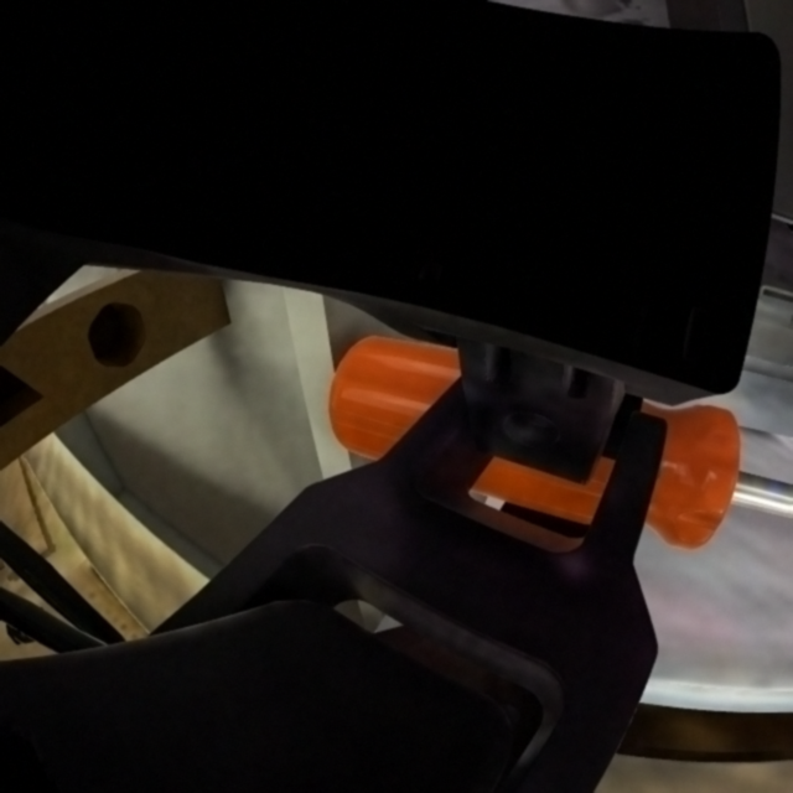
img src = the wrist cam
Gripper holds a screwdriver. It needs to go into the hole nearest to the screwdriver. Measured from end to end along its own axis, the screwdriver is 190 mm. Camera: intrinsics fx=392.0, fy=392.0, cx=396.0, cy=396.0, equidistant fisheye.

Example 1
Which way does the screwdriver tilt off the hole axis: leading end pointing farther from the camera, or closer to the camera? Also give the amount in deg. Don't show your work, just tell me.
farther, 1°
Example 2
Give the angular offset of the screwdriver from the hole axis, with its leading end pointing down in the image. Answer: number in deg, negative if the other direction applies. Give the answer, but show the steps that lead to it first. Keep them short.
Leading end at (357, 391)
50 mm back along its center line: (559, 442)
If it were straight, that would be at (560, 437)
The difference has a component of 4.5 px down in the image
At about 4.82 px/mm, that's 4.5 / 4.82 = 0.9 mm
Its tail end leans asin(0.9 / 50) = 1° that way, so its leading end points up in the image
=> -1
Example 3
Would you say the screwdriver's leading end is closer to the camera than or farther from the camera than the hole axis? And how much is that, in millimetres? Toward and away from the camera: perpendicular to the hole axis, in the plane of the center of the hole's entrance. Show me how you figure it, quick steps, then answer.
Leading end at (357, 391), hole at (118, 335)
Gap along the axis ≈ 144.0 mm
Pushed straight in, it lands at (120, 335)
Its miss has a component of 2.8 px farther from the camera
Scale that way ≈ 1.7 px/mm
Offset = 2.8 / 1.7 = 1.6 mm
=> farther, 1.6 mm
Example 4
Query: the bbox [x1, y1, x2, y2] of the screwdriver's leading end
[323, 339, 384, 441]
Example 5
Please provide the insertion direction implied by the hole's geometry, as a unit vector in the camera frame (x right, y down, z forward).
[-0.88, -0.20, 0.43]
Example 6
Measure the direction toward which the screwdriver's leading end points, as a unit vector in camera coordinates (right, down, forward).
[-0.87, -0.22, 0.45]
